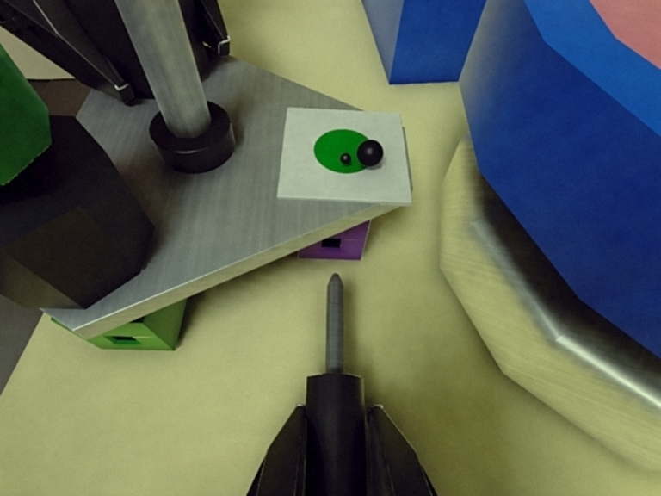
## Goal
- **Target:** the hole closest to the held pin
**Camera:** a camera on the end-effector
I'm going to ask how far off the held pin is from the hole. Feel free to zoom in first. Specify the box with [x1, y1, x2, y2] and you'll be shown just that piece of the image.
[250, 170, 450, 370]
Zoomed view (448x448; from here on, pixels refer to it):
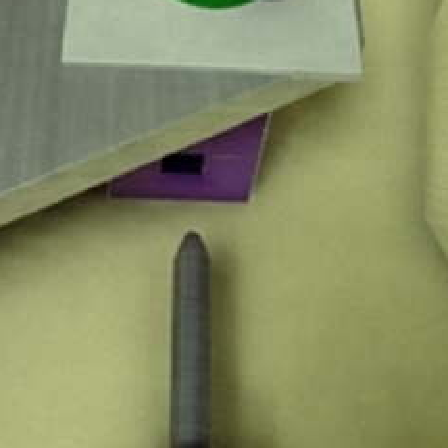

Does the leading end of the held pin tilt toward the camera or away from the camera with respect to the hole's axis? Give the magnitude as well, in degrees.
2 deg toward

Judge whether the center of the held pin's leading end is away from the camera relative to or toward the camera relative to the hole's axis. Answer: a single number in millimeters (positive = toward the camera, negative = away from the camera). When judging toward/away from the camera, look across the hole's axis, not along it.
+6

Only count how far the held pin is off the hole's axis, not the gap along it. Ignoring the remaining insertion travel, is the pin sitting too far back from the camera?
No.

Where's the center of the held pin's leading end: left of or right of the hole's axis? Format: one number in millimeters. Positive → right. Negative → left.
+2

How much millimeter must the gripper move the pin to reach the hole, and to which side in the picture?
2 mm to the left

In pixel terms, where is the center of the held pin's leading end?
[192, 232]

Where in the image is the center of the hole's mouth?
[182, 166]

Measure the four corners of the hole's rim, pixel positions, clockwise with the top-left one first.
[161, 154], [204, 155], [202, 178], [161, 177]

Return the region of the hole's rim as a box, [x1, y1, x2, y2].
[161, 154, 204, 178]

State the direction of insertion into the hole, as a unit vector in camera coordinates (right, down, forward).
[0.02, -0.85, 0.52]

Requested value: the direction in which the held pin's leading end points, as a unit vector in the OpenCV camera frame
[0.01, -0.87, 0.49]

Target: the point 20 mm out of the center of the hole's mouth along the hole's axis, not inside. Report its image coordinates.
[179, 293]

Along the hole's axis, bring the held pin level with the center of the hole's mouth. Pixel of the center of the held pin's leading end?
[193, 144]
